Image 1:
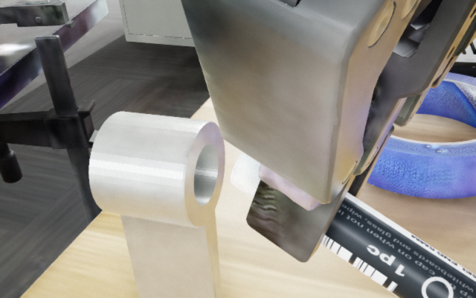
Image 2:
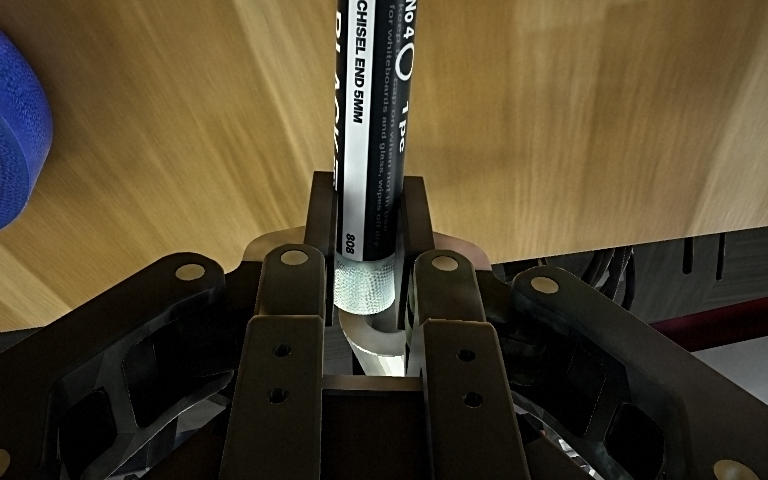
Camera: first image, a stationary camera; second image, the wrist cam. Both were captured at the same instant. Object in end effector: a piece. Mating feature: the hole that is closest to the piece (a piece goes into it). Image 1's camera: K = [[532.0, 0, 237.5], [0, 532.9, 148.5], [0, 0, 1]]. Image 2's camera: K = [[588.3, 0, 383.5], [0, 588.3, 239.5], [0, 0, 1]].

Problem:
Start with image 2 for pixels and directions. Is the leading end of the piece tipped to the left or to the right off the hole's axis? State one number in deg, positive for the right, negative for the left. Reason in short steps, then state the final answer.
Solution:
Leading end at x=362, y=294
50 mm back along its center line: x=371, y=124
If it were straight, that would be at x=309, y=171
The difference has a component of 76.2 px to the right
At about 4.46 px/mm, that's 76.2 / 4.46 = 17.1 mm
Its tail end leans asin(17.1 / 50) = 20° that way, so its leading end points to the left
Answer: -20

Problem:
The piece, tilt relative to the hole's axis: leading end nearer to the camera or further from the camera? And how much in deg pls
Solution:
Nearer, 16°

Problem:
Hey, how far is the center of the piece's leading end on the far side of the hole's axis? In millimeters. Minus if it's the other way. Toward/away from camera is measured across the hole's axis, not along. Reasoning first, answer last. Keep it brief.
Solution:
Image 2: leading end at x=362, y=294, hole at x=393, y=303
Image 1: leading end at x=247, y=159, hole at x=206, y=174
Let g be the gap along the axis, d the offset away from image 2's camera, and s the offset to the right in image 2
s ≈ -7.4 mm
In image 2 it looks 5.2 mm out along the axis: 0.54 g + 0.84 d + 0.03 s = 5.2
In image 1 it looks 12.2 mm out along the axis: 0.93 g + 0.28 d - 0.23 s = 12.2
Solving: g = 11.6 mm, d = -1.0 mm
Answer: -1.0
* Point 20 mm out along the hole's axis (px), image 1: x=267, y=182
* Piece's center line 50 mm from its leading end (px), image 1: x=385, y=252
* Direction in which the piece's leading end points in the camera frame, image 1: [-0.79, -0.52, 0.32]
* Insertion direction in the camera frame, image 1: [-0.94, -0.11, 0.31]
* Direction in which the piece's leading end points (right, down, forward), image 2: [-0.06, 0.85, 0.53]
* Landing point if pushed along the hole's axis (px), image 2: x=371, y=315
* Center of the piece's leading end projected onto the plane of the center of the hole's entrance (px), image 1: x=213, y=155
